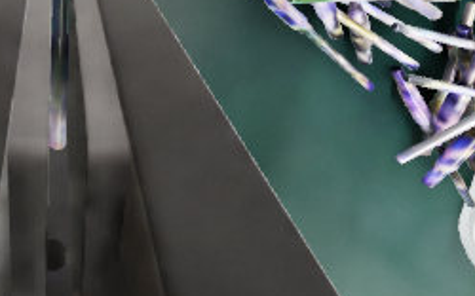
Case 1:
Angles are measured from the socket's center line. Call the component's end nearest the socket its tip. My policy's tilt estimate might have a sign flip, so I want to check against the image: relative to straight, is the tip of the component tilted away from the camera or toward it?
The tip is tilted toward the camera.

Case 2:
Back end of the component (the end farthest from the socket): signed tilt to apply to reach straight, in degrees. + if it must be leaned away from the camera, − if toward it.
-4°

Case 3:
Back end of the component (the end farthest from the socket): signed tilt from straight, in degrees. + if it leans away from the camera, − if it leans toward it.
4°

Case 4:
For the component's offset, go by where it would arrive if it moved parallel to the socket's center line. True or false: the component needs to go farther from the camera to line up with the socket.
False

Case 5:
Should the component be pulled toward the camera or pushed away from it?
pulled

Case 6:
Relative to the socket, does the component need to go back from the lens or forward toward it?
Forward toward the lens, 9 mm.
